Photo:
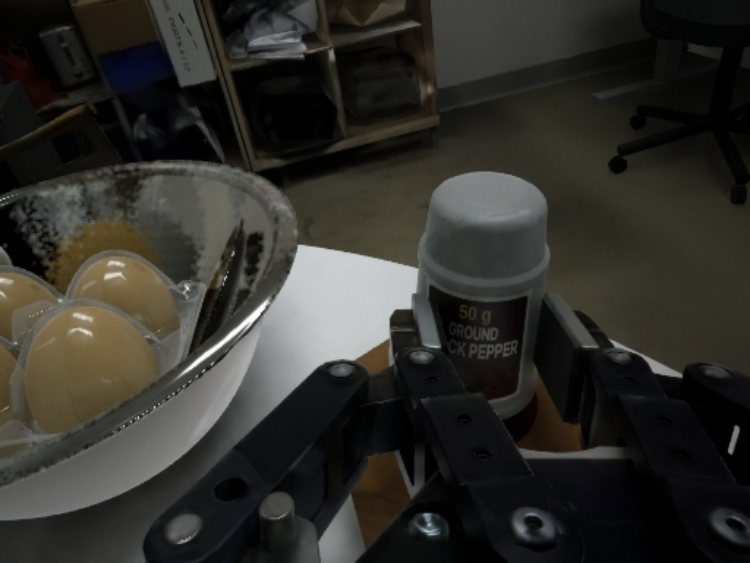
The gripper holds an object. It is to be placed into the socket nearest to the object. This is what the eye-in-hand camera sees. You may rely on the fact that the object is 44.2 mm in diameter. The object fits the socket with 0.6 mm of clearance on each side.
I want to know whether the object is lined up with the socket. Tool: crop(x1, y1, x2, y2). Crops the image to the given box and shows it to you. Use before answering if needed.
crop(260, 183, 640, 563)
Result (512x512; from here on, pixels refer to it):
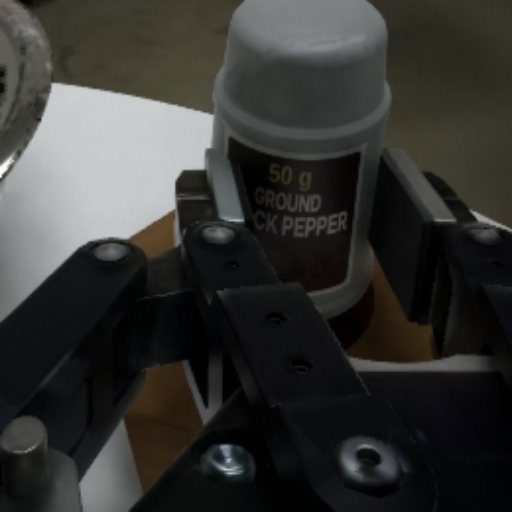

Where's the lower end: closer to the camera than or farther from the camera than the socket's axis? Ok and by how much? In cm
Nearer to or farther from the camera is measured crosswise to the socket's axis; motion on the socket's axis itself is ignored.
0.7 cm farther

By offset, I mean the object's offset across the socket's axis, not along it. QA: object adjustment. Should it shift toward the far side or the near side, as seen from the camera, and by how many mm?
Near side, 7 mm

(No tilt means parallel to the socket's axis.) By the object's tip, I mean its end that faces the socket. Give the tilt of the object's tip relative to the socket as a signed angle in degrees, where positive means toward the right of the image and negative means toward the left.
-5.6°

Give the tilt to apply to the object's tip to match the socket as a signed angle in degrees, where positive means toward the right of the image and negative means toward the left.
+5.6°

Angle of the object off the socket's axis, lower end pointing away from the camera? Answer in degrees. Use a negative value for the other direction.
-1.4

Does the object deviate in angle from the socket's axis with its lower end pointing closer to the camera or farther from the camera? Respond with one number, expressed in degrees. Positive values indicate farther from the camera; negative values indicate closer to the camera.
-1.4

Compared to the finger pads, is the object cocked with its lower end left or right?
Right

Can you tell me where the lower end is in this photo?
[283, 257]

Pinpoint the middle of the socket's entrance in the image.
[281, 290]

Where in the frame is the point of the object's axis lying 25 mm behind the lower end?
[291, 182]

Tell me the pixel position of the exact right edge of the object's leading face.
[371, 262]

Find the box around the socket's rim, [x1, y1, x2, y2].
[192, 227, 374, 368]

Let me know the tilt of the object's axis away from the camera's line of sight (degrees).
44.7

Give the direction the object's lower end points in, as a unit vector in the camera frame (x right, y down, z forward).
[0.03, 0.81, 0.59]

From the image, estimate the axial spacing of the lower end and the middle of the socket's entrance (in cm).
0.5

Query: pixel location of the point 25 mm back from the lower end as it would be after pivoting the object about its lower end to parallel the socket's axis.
[281, 183]

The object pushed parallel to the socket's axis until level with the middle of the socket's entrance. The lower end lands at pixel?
[284, 270]
